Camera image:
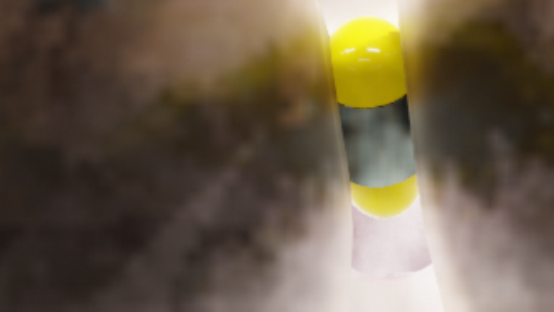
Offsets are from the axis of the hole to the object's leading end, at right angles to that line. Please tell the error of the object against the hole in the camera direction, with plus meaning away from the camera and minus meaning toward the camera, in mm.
-3.3 mm
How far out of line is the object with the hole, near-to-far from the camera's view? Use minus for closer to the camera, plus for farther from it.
-3.3 mm
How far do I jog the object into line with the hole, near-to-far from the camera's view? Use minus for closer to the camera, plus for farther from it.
+3.3 mm
